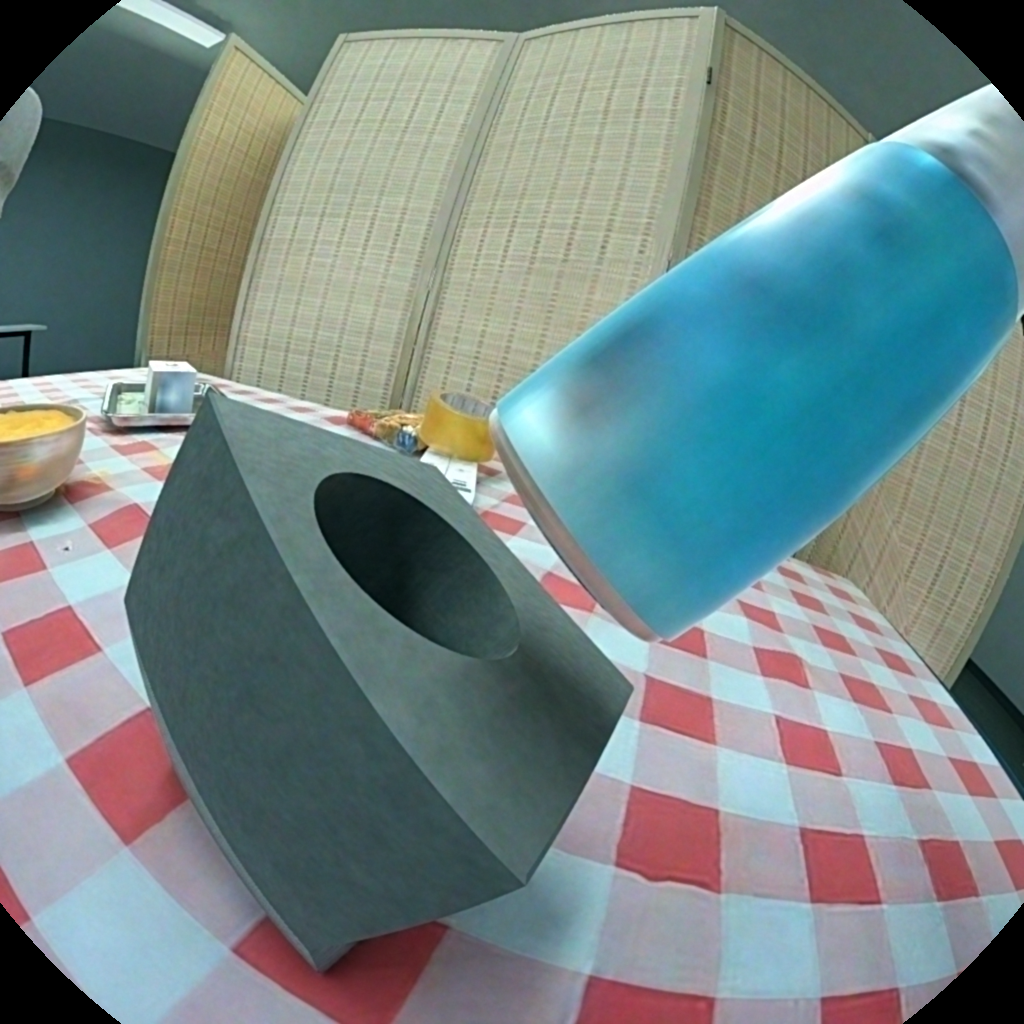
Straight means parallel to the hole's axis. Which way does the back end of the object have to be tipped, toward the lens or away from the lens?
Away from the lens
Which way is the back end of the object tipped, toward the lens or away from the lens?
Toward the lens
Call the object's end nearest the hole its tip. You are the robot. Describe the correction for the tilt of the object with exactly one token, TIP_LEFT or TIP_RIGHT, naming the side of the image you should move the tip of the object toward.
TIP_RIGHT
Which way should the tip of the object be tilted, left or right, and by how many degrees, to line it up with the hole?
Right, 10 degrees
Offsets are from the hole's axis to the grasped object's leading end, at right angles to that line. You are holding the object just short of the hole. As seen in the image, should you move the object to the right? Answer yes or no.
No
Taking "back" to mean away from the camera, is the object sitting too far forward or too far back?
too far forward
